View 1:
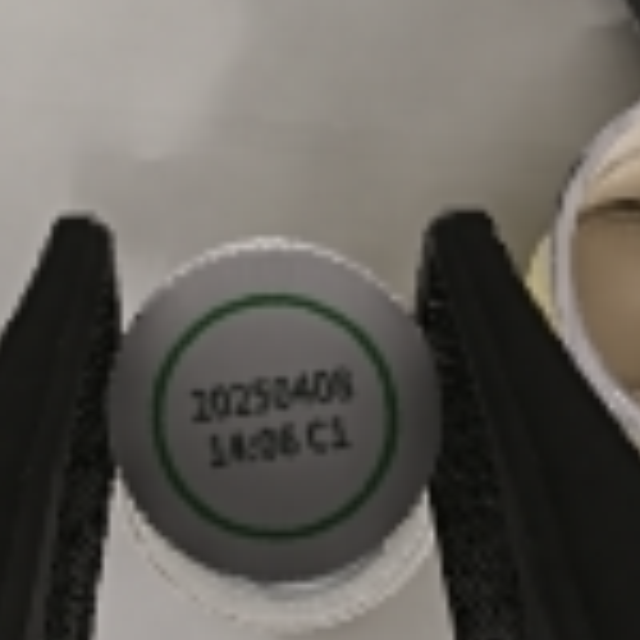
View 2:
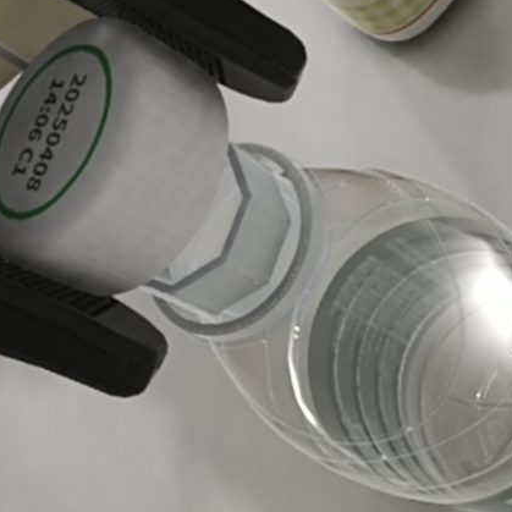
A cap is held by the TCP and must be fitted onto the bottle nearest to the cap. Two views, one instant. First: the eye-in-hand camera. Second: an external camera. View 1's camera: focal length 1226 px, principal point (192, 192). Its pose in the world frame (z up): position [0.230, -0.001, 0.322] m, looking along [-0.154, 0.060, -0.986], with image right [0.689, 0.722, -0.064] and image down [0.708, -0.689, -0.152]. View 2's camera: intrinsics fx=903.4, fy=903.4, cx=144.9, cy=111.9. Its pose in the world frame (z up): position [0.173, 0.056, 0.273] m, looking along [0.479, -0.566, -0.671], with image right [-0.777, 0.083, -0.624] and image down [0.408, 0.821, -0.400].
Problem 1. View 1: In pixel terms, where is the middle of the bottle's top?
(283, 478)
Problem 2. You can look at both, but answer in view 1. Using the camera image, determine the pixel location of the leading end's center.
(270, 391)
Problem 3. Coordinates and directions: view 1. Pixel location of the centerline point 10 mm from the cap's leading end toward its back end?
(273, 409)
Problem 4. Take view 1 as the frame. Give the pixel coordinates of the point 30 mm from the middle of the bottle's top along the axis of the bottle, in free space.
(286, 504)
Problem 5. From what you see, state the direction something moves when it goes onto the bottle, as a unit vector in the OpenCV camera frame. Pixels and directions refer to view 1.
[0.06, 0.15, 0.99]
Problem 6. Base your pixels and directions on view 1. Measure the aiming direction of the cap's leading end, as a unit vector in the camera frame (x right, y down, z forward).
[0.03, 0.00, 1.00]
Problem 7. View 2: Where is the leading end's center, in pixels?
(137, 175)
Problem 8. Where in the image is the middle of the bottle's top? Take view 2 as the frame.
(174, 208)
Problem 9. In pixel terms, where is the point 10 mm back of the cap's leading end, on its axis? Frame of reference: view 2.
(75, 143)
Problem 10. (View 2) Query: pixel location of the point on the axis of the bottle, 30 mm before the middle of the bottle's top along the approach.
(29, 129)
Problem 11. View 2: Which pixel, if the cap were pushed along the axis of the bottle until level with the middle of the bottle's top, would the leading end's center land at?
(225, 224)
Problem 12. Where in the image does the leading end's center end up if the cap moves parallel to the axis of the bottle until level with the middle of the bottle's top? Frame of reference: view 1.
(270, 390)
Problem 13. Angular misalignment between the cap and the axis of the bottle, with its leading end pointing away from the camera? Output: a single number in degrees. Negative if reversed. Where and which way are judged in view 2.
-9
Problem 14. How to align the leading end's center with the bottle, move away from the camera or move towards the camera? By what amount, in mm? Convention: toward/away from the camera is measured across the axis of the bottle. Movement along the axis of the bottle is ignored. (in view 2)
Away, 10 mm
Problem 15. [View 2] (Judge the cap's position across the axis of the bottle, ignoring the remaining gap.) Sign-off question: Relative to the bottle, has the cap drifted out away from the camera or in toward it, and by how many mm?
In toward the camera, 10 mm
